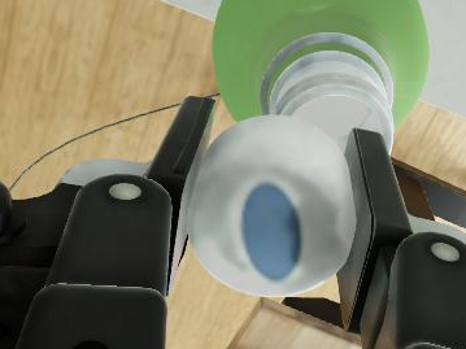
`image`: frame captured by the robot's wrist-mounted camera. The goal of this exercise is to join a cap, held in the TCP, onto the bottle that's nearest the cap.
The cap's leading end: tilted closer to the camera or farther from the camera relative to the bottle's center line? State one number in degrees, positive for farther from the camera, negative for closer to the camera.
1

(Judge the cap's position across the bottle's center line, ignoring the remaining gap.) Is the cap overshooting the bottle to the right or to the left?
left

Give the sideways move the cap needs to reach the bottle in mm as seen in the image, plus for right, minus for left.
+13 mm

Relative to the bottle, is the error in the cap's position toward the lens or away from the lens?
Away from the lens

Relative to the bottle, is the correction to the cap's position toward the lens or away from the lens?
Toward the lens
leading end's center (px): [274, 183]
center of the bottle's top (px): [334, 143]
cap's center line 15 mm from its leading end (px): [271, 227]
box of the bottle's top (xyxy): [274, 87, 393, 193]
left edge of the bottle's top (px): [274, 145]
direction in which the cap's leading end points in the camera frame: [0.02, -0.44, 0.90]
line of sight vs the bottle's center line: 27 deg

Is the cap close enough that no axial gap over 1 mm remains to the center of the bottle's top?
no
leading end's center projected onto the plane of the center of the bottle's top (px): [275, 152]
